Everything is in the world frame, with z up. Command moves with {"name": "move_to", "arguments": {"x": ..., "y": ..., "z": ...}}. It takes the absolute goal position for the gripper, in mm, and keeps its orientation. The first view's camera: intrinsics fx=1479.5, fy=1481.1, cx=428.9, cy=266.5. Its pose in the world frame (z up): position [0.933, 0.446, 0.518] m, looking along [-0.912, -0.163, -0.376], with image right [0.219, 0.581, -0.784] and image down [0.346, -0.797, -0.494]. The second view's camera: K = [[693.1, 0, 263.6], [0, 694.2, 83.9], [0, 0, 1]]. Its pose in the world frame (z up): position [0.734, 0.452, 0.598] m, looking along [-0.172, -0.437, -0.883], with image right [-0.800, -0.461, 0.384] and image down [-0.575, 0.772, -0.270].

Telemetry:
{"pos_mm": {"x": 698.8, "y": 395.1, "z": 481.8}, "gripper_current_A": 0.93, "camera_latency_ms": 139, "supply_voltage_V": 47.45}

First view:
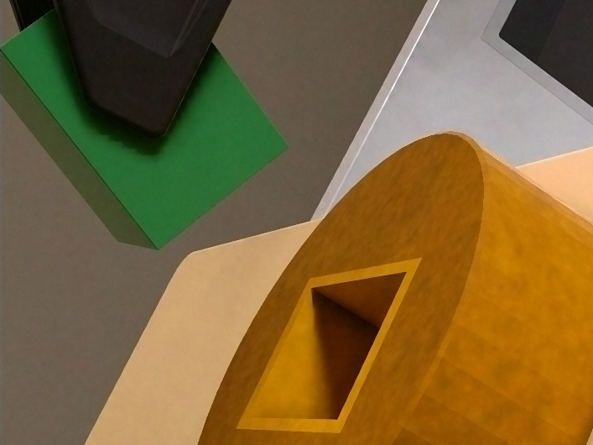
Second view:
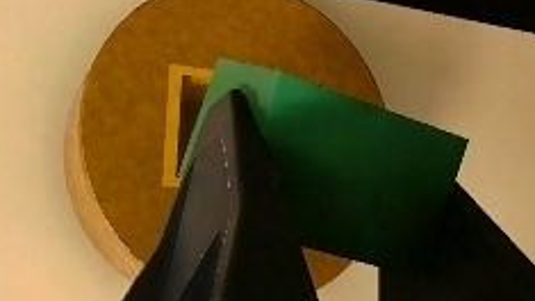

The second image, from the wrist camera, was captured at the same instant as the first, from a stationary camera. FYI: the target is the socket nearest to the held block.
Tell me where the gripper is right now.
{"x": 698.8, "y": 395.1, "z": 481.8}
